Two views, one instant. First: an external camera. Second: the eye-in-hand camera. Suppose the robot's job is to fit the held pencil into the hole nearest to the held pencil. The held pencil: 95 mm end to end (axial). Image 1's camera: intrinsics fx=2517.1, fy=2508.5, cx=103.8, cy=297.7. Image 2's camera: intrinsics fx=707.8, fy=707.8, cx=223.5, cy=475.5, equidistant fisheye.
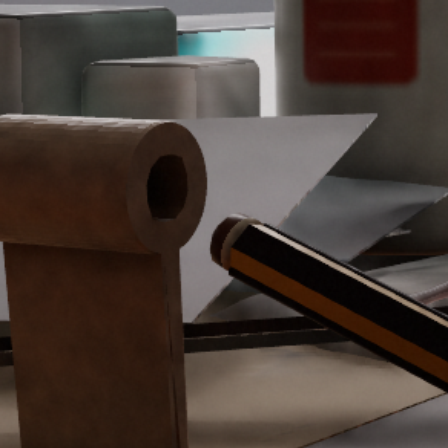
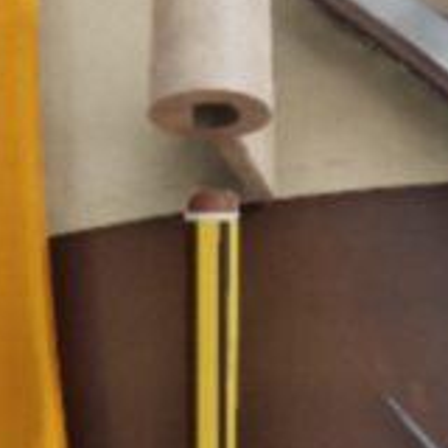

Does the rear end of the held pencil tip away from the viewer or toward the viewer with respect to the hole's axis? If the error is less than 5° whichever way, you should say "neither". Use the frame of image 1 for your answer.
neither

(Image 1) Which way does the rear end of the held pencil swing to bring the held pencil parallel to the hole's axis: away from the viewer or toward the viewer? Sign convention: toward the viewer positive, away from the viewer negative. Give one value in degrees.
-1.4

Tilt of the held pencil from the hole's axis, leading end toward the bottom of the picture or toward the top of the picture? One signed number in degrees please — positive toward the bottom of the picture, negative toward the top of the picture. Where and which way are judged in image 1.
-19.1

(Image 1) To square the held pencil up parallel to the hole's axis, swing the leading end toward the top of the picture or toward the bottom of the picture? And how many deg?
19.1° down
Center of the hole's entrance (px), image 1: (167, 188)
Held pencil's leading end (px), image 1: (223, 235)
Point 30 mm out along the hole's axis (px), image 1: (386, 201)
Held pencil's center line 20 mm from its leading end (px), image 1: (356, 305)
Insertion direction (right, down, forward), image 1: [-0.78, -0.08, 0.63]
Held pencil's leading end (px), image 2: (212, 190)
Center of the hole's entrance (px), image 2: (209, 116)
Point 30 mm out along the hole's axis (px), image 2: (209, 349)
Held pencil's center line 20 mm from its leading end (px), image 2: (211, 339)
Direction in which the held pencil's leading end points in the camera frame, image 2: [0.01, -0.92, -0.39]
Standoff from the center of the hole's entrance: 0.84 cm
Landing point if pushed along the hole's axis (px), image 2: (212, 131)
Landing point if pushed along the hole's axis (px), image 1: (164, 231)

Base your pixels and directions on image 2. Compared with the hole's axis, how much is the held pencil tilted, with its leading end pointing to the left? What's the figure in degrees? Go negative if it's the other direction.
-0.5
